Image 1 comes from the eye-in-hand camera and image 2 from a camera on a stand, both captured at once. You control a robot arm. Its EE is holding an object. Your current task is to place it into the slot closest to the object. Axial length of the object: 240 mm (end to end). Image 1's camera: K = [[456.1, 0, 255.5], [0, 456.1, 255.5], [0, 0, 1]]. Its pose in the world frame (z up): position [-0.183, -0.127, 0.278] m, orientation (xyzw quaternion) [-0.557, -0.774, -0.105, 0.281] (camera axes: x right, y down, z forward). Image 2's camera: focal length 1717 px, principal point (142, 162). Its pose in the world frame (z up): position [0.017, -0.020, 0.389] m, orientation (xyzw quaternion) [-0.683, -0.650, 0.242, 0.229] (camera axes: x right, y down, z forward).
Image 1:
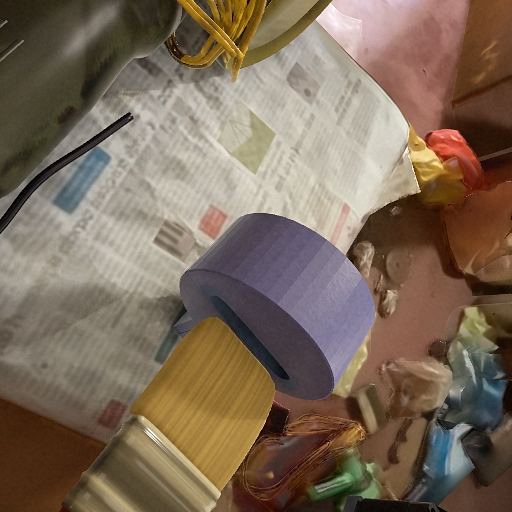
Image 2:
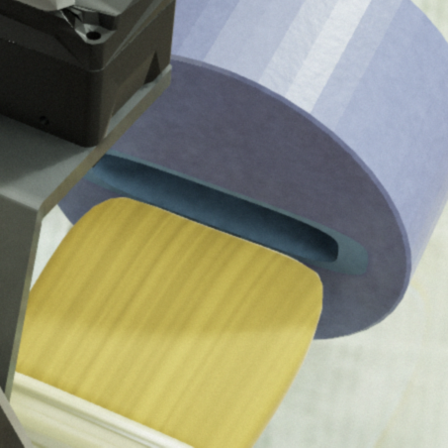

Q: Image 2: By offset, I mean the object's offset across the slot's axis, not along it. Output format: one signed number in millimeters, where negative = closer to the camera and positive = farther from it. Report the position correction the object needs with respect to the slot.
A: -3

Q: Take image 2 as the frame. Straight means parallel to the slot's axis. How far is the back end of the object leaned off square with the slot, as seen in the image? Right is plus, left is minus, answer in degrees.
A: -3°

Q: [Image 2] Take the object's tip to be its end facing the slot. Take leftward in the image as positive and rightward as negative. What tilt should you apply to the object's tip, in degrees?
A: 3°

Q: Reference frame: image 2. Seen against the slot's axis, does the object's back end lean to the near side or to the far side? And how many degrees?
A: near side, 7°

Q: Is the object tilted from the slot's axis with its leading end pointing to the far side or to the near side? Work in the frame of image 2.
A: far side

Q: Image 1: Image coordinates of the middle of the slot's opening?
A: (250, 339)

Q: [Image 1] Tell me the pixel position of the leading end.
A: (247, 348)

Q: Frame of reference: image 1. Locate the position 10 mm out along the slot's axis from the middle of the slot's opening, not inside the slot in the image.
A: (238, 354)

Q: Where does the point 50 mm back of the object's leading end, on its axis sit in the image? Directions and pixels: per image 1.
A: (189, 432)

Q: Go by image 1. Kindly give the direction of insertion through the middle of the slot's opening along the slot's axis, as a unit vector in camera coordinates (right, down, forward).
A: [0.57, -0.65, 0.50]

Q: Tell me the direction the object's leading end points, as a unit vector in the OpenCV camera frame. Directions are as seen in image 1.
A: [0.50, -0.62, 0.61]

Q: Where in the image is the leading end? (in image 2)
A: (221, 233)

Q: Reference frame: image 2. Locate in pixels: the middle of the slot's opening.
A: (212, 206)

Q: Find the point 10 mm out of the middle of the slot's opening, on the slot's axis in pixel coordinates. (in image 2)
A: (193, 239)

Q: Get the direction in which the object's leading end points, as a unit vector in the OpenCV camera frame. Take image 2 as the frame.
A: [0.44, -0.62, 0.65]

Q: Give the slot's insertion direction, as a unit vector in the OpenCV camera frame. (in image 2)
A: [0.43, -0.71, 0.56]

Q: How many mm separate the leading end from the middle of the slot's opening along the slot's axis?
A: 3 mm

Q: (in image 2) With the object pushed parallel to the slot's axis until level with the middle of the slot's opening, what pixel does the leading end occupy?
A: (227, 222)

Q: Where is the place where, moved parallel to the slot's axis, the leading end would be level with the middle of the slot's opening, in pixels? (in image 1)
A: (251, 344)

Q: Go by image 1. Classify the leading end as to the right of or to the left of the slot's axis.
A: right

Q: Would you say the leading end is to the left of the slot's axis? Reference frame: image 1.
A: no
